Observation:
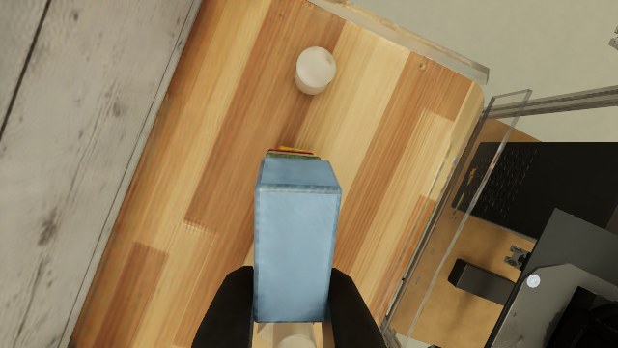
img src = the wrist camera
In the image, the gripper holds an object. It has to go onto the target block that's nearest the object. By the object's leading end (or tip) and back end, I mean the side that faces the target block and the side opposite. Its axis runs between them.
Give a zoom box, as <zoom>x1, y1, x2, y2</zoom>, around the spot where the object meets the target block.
<zoom>150, 78, 420, 348</zoom>
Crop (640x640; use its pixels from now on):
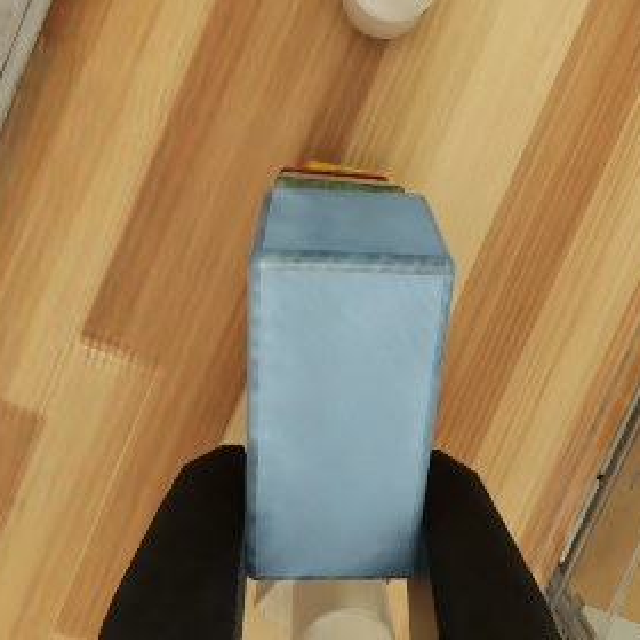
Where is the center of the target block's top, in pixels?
(330, 314)
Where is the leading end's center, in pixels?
(336, 337)
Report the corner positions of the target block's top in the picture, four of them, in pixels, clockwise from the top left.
(273, 177), (407, 188), (384, 443), (255, 437)
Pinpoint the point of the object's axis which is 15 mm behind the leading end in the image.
(338, 384)
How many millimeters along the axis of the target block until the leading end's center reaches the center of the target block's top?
Hard to tell from nearly end-on: probably 14 to 31 mm. A look from the side would help.
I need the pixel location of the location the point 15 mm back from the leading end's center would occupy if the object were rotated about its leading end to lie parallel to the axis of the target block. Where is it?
(340, 361)
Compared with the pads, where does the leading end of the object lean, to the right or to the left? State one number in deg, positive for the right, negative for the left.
0
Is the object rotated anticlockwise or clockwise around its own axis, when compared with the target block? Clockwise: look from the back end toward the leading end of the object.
Anticlockwise
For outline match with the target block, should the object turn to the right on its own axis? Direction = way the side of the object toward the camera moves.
Yes
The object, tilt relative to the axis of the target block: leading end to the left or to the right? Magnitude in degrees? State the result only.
1 degree right
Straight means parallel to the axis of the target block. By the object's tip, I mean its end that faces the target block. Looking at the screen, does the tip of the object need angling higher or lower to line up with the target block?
Lower
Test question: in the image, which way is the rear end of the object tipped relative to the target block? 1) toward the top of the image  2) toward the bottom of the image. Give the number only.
2
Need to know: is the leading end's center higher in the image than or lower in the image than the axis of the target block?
Higher
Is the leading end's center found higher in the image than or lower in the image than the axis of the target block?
Higher
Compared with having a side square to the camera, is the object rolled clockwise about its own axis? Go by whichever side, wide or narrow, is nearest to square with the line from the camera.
Yes
